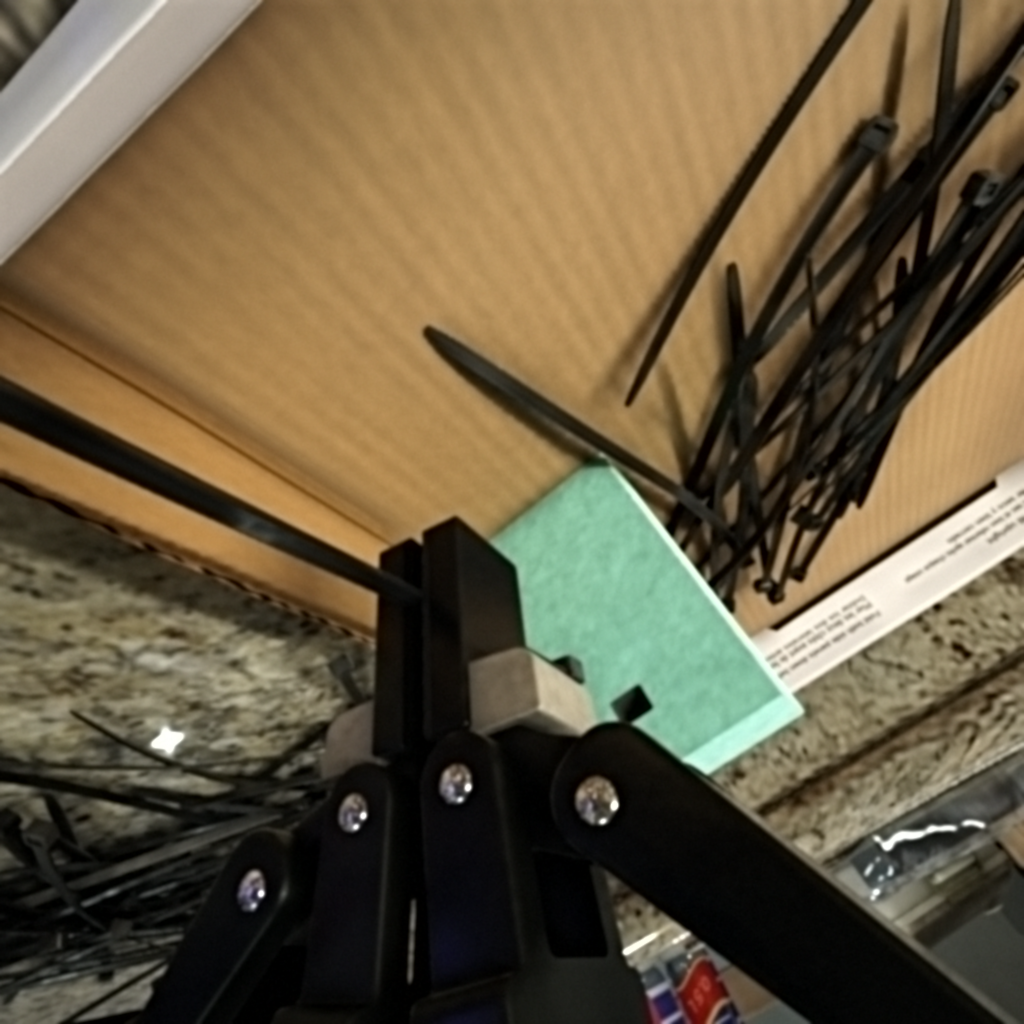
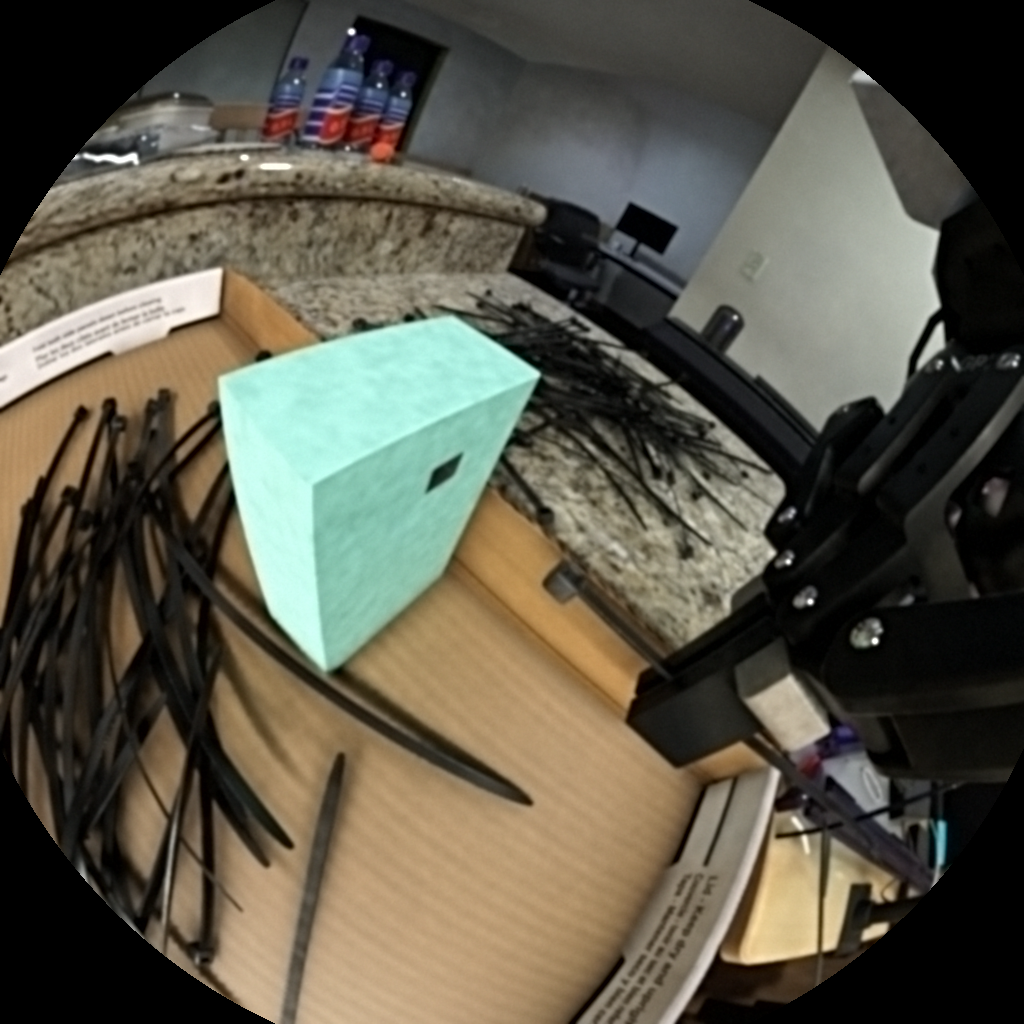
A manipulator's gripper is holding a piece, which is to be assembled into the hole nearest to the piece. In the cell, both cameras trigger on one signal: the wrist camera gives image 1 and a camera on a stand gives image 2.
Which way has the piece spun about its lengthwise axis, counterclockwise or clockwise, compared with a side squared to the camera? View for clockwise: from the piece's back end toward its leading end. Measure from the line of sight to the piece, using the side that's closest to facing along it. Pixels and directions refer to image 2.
Counterclockwise
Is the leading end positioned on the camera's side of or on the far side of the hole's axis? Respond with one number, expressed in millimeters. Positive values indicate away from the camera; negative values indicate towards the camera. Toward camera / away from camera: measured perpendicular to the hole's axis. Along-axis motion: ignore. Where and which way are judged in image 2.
+3.4
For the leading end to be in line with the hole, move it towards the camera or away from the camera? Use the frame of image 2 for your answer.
Towards
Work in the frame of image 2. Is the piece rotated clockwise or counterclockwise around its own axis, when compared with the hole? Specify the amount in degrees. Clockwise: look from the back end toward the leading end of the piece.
Clockwise, 16°
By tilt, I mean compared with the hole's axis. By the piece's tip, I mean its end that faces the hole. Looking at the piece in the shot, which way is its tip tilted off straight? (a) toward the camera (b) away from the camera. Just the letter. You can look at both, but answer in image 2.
a
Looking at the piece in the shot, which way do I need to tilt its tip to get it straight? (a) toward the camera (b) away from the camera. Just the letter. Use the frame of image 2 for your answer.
b
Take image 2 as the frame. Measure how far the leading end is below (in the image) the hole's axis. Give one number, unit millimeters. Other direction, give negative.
+1.0
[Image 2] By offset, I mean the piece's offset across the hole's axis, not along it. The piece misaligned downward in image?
Yes
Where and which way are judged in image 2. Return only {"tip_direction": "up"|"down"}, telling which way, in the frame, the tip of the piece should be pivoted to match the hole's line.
{"tip_direction": "down"}
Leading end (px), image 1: [572, 677]
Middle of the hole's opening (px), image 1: [631, 705]
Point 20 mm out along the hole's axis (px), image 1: [601, 692]
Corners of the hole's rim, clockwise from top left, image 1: [610, 703], [638, 684], [653, 707], [624, 727]
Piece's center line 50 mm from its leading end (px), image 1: [441, 605]
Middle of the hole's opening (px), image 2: [444, 472]
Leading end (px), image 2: [551, 569]
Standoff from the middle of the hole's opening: 29.7 mm
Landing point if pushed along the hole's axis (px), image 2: [445, 479]
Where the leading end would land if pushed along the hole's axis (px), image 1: [620, 698]
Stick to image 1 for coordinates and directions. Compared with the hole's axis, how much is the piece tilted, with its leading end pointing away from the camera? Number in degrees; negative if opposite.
-3
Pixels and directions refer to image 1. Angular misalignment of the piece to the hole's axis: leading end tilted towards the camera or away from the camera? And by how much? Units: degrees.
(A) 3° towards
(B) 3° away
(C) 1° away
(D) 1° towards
A
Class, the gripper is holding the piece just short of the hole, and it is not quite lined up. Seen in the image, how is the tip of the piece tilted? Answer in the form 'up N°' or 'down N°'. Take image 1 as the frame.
down 3°
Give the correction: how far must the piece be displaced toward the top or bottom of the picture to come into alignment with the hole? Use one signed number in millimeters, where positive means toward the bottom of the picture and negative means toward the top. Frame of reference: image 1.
+0.6 mm
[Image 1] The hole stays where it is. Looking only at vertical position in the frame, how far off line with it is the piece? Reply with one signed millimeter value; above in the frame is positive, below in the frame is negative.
+0.6 mm
